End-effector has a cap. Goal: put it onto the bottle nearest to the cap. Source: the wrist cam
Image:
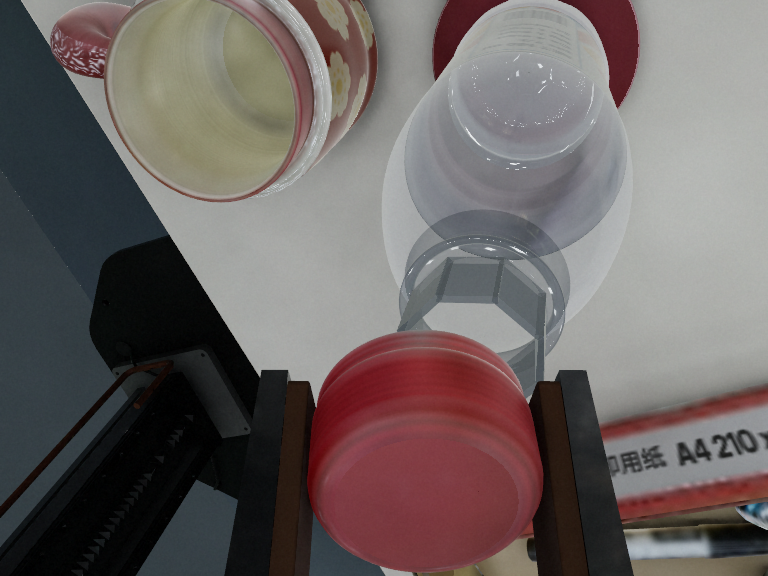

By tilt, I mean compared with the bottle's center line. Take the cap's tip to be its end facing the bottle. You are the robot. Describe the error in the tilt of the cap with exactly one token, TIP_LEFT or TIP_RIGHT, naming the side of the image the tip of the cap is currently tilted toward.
TIP_LEFT
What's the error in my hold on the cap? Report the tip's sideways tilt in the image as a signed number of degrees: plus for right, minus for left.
-12.7°
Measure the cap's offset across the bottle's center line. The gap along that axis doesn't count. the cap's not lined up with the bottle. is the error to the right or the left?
to the left
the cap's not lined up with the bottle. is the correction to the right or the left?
to the right
